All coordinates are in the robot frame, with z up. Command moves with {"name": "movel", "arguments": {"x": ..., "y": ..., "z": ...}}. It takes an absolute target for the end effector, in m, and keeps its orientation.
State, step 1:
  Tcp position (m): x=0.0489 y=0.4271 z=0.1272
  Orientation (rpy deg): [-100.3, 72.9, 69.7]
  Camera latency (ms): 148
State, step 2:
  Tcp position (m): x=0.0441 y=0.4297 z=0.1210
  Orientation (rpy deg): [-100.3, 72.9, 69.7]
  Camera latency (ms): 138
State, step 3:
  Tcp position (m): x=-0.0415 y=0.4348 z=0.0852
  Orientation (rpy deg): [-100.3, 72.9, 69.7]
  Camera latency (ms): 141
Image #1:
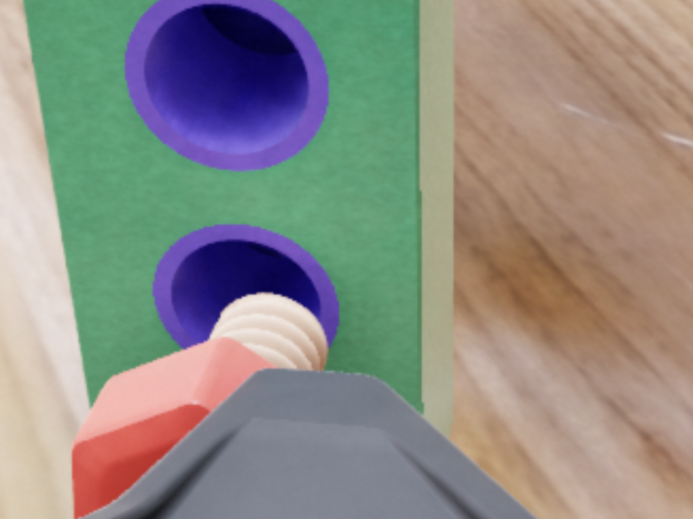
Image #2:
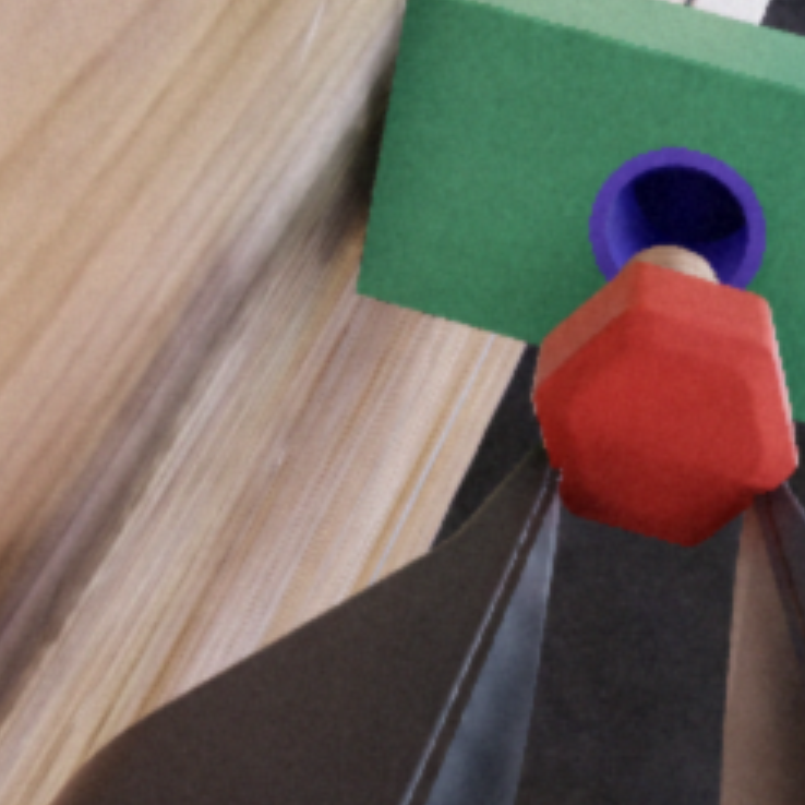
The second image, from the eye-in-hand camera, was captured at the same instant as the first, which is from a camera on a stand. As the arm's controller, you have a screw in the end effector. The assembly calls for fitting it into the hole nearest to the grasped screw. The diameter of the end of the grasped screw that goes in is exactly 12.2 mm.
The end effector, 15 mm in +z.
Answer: {"name": "movel", "arguments": {"x": -0.0415, "y": 0.4348, "z": 0.1002}}
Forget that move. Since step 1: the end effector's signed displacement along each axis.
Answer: x=-0.0904 y=0.0077 z=-0.0420
